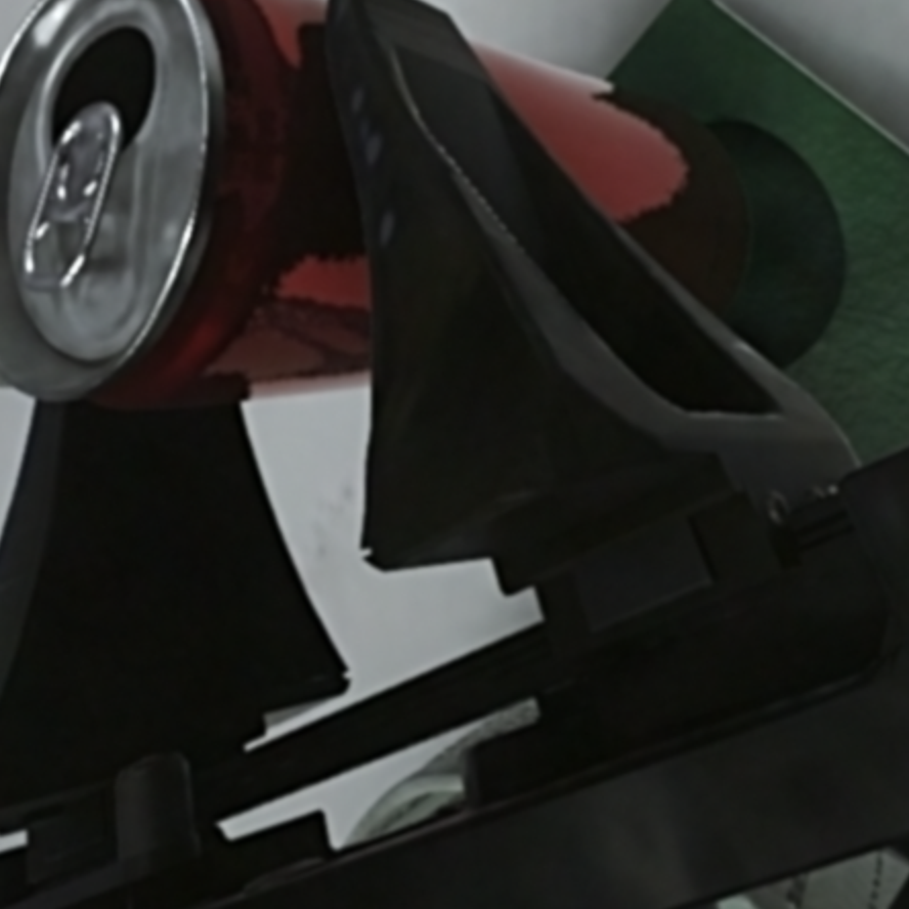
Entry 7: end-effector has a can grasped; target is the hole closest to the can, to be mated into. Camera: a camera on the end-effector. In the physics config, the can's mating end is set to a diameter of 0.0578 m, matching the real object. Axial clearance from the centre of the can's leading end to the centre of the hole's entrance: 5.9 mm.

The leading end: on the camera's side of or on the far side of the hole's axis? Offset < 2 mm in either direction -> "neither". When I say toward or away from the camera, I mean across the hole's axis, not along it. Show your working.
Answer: Leading end at [643, 223], hole at [705, 243]
Gap along the axis ≈ 5.9 mm
Pushed straight in, it lands at [651, 223]
Its miss has a component of 50.5 px away from the camera
Scale that way ≈ 4.24 px/mm
Offset = 50.5 / 4.24 = 11.9 mm
Answer: far side

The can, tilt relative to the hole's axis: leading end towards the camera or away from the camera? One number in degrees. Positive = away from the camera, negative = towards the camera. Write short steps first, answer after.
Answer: If it were straight, the can would be seen about 18° from end-on
It's seen about 28° from end-on
Its tail end leans 28 - 18 = 10° away from the camera, so its leading end points towards the camera
Answer: -10

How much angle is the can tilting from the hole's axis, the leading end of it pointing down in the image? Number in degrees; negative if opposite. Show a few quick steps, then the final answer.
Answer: Leading end at [643, 223]
50 mm back along its center line: [519, 210]
If it were straight, that would be at [559, 227]
The difference has a component of 19.5 px up in the image
At about 5.42 px/mm, that's 19.5 / 5.42 = 3.6 mm
Its tail end leans asin(3.6 / 50) = 4° that way, so its leading end points down in the image
Answer: 4

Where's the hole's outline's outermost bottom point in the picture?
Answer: [726, 383]

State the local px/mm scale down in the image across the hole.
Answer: 4.6

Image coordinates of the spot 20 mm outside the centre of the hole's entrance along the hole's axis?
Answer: [680, 245]
